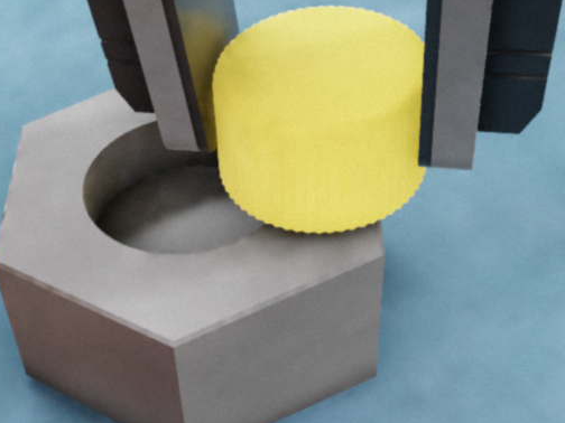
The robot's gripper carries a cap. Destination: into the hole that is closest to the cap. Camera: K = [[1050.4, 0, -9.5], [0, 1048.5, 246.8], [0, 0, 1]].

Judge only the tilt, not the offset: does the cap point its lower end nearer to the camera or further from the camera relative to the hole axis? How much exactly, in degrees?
1 degree further
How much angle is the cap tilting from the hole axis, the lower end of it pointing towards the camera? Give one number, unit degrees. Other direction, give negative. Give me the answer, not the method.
-1
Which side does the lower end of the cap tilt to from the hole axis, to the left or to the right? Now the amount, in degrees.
1 degree right
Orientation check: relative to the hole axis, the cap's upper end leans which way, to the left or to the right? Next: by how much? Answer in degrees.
1 degree left
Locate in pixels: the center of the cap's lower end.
[319, 162]
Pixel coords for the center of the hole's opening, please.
[183, 180]
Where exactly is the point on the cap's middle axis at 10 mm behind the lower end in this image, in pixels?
[319, 111]
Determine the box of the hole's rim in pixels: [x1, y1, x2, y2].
[82, 115, 288, 254]
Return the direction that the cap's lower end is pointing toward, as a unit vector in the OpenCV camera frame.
[0.22, 0.67, 0.71]
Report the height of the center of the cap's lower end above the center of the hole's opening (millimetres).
1.0
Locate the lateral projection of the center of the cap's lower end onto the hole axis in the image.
[182, 175]
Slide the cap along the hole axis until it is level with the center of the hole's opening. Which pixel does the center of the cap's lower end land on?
[319, 167]
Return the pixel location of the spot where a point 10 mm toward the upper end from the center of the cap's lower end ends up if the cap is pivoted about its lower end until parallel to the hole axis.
[320, 110]
